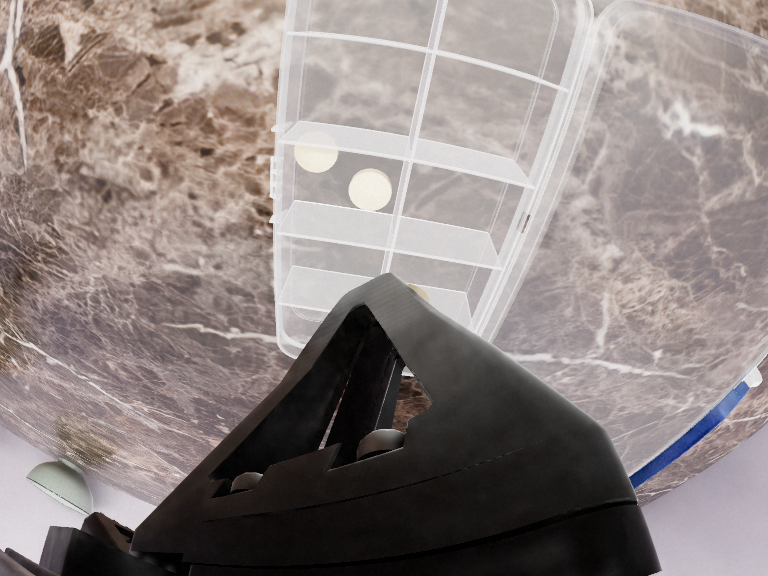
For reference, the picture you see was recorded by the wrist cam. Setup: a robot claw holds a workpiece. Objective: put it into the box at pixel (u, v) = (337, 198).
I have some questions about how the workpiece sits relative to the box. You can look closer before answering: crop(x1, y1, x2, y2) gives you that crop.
crop(180, 60, 630, 510)
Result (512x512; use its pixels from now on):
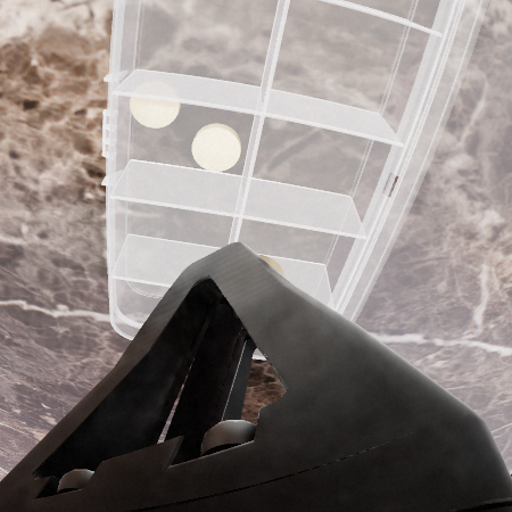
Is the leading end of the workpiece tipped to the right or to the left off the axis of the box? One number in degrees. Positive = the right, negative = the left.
+10.6
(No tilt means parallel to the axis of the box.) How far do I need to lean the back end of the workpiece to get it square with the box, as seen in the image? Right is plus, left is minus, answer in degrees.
10.6°
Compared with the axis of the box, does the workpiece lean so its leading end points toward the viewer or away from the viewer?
toward
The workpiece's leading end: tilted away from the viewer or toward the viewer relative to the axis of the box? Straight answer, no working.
toward
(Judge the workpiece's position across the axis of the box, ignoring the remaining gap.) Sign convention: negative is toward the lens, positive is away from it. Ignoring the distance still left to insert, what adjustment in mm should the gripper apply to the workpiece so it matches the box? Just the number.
-23.8
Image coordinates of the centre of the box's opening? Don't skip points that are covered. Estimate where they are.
[179, 157]
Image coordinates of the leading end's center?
[259, 268]
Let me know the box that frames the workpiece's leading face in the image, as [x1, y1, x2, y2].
[235, 249, 284, 285]
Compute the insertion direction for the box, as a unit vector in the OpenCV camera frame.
[0.04, -0.63, 0.77]
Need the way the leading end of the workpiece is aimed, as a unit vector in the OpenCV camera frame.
[0.24, -0.69, 0.68]
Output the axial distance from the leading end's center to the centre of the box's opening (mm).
4.9 mm
